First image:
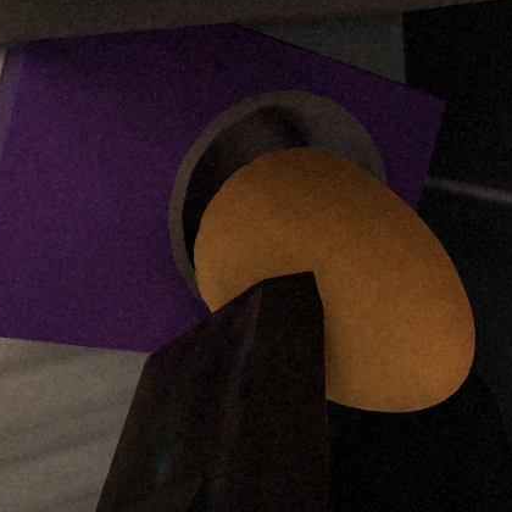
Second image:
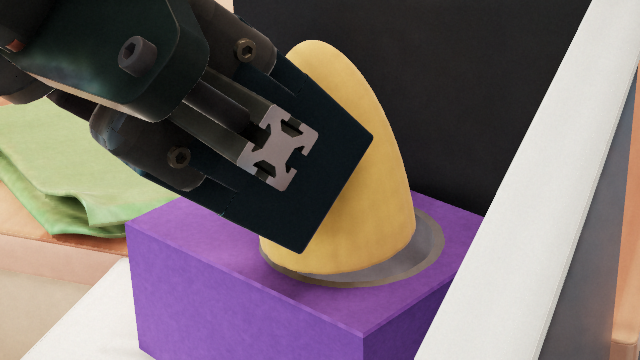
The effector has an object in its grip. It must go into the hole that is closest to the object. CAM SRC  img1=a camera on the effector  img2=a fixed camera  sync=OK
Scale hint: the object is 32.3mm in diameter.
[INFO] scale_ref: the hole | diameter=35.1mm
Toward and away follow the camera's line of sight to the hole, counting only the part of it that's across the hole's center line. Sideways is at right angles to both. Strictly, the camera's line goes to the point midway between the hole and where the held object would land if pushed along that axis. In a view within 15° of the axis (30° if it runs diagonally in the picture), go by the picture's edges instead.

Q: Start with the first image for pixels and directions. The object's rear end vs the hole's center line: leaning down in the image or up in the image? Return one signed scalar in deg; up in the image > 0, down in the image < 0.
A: -6

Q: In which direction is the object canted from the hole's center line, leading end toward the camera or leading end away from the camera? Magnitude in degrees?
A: 1° away

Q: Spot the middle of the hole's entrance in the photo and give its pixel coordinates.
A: (286, 213)

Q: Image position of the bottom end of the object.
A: (292, 247)

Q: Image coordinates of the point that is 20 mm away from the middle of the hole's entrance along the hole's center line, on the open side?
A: (350, 239)

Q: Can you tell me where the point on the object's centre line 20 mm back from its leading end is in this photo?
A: (350, 294)

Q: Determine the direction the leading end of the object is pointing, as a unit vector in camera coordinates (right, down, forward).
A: [-0.36, -0.27, 0.89]

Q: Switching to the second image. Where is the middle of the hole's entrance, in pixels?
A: (351, 238)

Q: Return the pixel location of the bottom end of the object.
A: (337, 232)

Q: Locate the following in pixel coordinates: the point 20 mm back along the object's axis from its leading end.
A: (326, 147)

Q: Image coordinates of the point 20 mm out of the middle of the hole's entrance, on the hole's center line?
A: (349, 153)

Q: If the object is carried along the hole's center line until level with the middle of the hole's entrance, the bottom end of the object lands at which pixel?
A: (338, 247)

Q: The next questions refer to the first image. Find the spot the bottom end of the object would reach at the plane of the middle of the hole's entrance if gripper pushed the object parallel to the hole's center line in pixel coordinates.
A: (281, 242)
